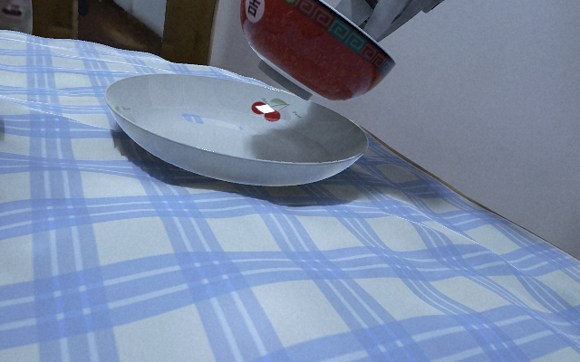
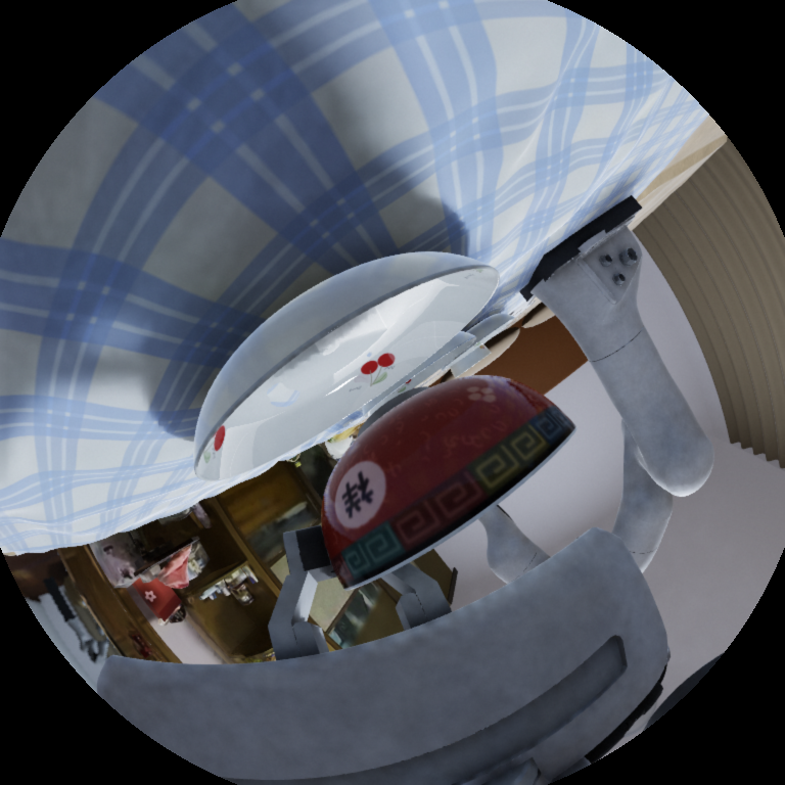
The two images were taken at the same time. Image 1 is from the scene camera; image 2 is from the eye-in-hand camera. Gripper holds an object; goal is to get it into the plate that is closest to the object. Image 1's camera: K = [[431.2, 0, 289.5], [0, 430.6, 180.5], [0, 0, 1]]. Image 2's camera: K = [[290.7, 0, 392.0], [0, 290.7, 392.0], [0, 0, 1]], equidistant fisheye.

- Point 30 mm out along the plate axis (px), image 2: (388, 433)
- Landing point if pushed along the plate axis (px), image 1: (275, 118)

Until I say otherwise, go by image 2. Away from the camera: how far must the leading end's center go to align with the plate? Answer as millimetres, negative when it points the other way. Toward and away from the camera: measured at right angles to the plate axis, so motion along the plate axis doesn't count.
23.1
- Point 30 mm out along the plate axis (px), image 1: (251, 69)
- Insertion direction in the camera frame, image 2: [-0.57, -0.82, 0.08]
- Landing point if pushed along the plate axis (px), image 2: (366, 373)

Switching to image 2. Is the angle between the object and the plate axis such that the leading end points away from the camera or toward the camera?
Away

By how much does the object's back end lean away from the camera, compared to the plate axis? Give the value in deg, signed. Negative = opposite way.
-22
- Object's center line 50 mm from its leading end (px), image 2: (460, 508)
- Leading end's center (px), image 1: (283, 83)
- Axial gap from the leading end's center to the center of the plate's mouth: 26.0 mm
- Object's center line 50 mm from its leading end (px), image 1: (323, 21)
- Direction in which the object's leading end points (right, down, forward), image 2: [-0.52, -0.73, 0.45]
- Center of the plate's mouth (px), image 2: (357, 388)
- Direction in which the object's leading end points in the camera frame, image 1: [-0.56, 0.79, 0.26]
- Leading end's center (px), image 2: (397, 418)
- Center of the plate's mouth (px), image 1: (243, 109)

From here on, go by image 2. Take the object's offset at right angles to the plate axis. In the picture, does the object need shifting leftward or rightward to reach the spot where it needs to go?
It needs shifting leftward.

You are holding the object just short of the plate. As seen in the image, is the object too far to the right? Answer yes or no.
Yes
